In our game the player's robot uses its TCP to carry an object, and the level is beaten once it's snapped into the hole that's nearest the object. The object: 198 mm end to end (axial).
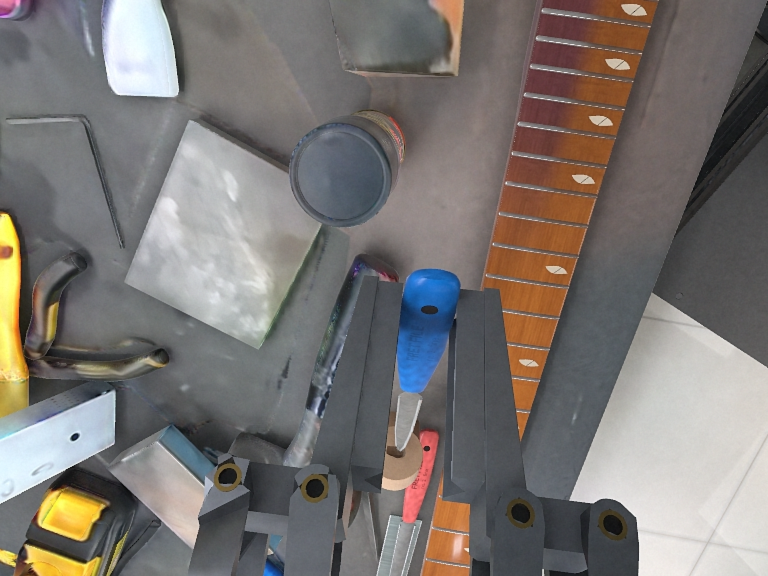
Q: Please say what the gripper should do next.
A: Swing the object's tail end 5.0° further from the camera, pivoting on its leading end. Shift the object 2.1 mm to the left. Then slide it straight in.

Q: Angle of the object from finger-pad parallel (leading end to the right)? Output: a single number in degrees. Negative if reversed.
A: -0.6
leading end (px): (399, 450)
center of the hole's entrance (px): (395, 452)
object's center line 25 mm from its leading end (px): (401, 439)
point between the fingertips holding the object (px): (427, 311)
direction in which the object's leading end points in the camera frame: [-0.02, 0.52, 0.85]
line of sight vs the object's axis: 13.7°
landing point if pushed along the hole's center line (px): (399, 452)
